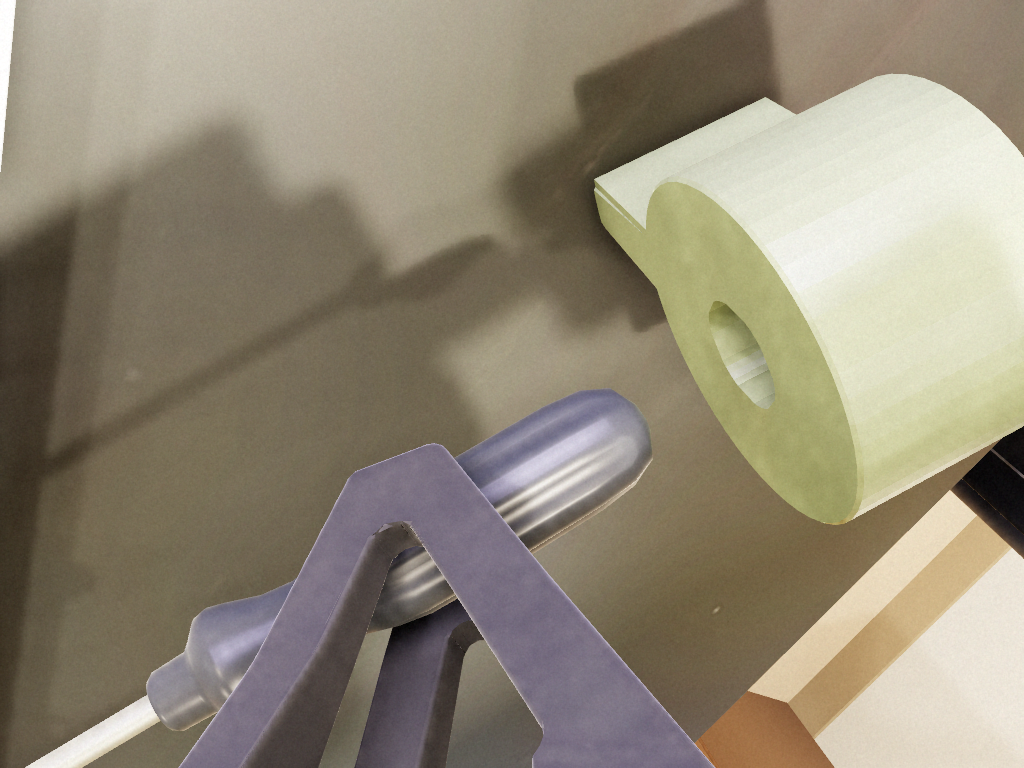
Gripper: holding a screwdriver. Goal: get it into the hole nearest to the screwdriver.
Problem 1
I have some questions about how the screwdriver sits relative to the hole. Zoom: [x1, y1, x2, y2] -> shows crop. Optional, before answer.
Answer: [440, 160, 900, 620]
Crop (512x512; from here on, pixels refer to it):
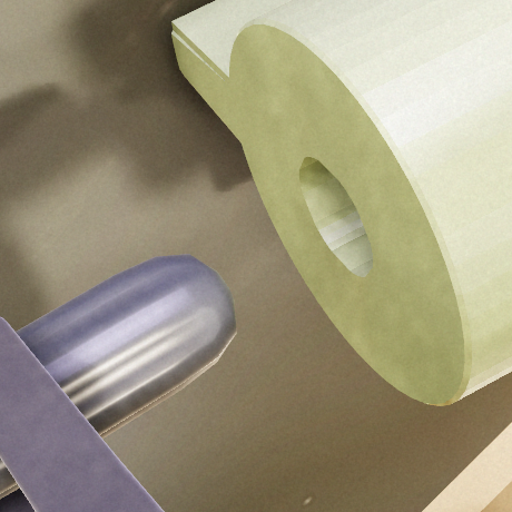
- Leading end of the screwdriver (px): (224, 286)
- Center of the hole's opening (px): (334, 217)
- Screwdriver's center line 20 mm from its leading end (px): (95, 363)
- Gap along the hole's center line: 19.6 mm
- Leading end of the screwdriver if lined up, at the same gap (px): (212, 280)
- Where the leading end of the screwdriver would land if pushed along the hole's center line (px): (350, 220)
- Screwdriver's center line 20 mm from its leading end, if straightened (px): (90, 354)
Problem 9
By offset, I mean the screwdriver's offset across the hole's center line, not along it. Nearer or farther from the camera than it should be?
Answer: nearer
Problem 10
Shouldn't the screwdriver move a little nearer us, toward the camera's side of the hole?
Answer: No
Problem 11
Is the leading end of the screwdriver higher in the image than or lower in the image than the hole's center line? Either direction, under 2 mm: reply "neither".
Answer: neither
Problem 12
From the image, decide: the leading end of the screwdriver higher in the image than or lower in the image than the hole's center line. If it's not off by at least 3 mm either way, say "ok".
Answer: ok
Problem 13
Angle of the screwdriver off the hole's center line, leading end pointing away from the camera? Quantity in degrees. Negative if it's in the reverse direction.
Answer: -3
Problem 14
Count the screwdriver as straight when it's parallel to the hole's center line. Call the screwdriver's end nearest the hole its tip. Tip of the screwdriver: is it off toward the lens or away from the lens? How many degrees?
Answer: Toward the lens, 3°
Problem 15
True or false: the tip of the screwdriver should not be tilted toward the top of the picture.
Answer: True
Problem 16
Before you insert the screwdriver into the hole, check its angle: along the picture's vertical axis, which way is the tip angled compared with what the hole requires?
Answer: Up
